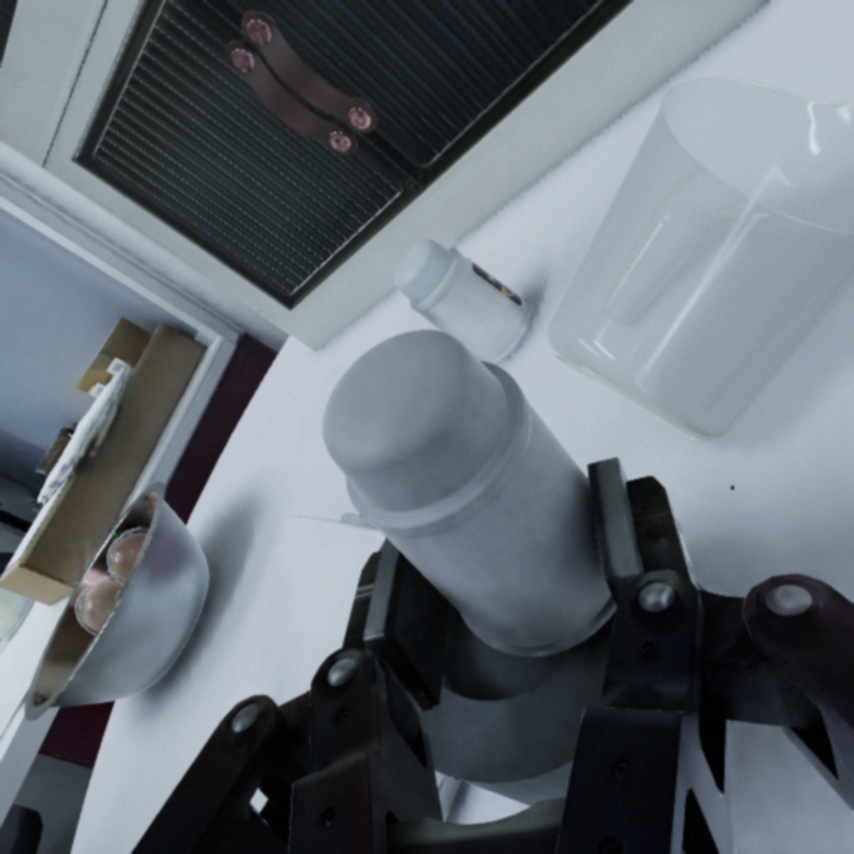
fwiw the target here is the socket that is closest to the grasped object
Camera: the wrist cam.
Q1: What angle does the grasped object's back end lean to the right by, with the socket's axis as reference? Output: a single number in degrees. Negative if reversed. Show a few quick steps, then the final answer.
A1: Leading end at (541, 566)
50 mm back along its center line: (439, 449)
If it were straight, that would be at (452, 465)
The difference has a component of 13.8 px to the left
At about 5.02 px/mm, that's 13.8 / 5.02 = 2.7 mm
Its back end leans asin(2.7 / 50) = 3° that way, so its leading end points to the right
=> -3
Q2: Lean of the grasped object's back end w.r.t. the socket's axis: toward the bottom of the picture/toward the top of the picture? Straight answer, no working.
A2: up
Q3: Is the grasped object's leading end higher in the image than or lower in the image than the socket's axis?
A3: higher
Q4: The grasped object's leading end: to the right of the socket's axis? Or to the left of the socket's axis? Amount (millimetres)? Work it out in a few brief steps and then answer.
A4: Leading end at (541, 566), socket at (492, 602)
Gap along the axis ≈ 2.3 mm
Pushed straight in, it lands at (545, 570)
Its miss has a component of 54.9 px to the right
Scale that way ≈ 4.0 px/mm
Offset = 54.9 / 4.0 = 13.7 mm
=> right, 13.7 mm
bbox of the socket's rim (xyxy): [410, 516, 584, 700]
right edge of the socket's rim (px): (584, 585)
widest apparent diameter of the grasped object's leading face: 187 px
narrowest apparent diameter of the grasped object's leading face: 158 px
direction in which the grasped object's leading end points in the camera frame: [0.50, 0.58, 0.65]
